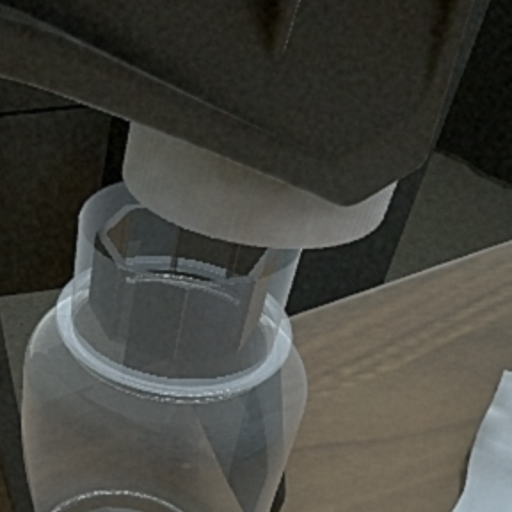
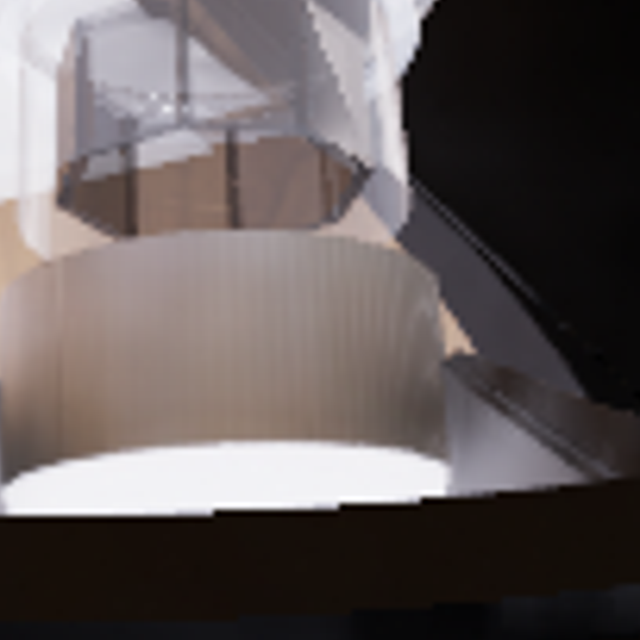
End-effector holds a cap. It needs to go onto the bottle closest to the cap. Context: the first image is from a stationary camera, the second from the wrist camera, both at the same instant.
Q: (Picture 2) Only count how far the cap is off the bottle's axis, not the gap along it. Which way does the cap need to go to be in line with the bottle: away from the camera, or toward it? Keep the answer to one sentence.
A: It needs to go toward the camera.

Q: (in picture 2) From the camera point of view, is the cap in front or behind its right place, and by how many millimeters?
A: Behind, 10.1 mm

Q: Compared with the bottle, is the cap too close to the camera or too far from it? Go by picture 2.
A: Too far

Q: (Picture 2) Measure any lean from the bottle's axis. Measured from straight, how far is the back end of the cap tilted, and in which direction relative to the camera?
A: 3°, away from the camera

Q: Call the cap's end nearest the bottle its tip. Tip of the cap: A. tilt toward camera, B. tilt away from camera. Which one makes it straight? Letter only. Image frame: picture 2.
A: B
